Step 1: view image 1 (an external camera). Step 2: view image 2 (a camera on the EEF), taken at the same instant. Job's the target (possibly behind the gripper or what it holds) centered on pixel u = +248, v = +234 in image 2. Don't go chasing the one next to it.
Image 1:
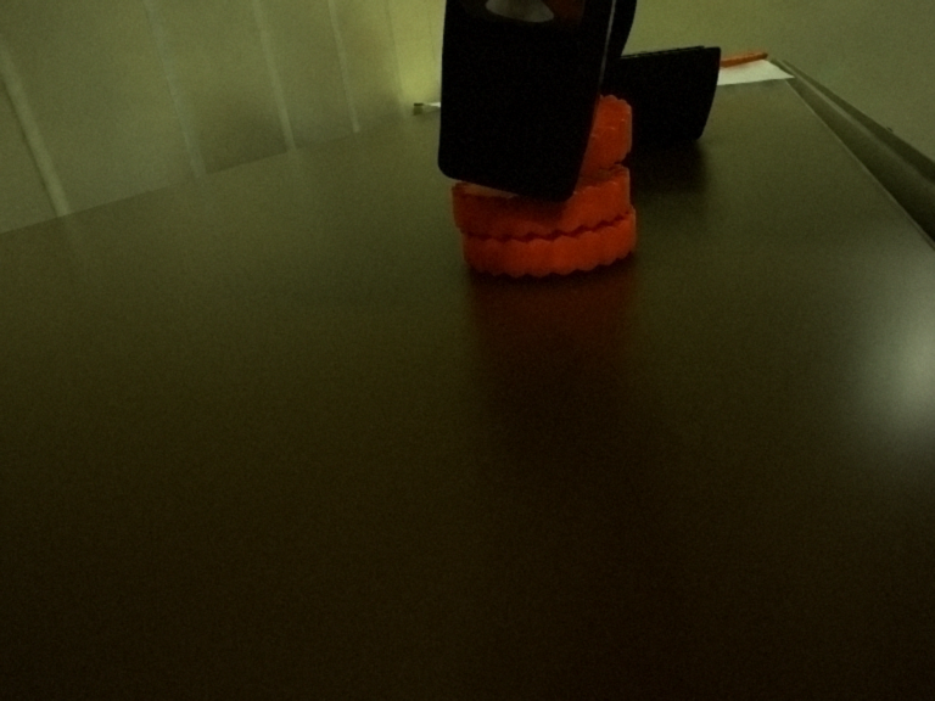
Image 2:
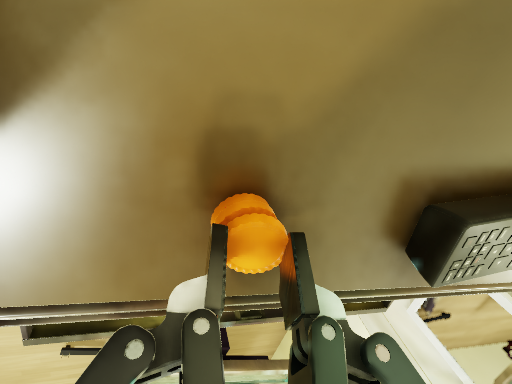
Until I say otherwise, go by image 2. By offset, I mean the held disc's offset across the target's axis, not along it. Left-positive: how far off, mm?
-1.5 mm
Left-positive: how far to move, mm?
1.5 mm
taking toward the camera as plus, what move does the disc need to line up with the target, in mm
+1.1 mm
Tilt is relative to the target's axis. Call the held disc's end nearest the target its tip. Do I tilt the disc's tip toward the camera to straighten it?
Yes.
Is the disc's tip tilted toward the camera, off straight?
No.
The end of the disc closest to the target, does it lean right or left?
It leans right.
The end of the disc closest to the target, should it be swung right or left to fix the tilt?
It should be swung left.
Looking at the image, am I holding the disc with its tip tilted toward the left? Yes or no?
No
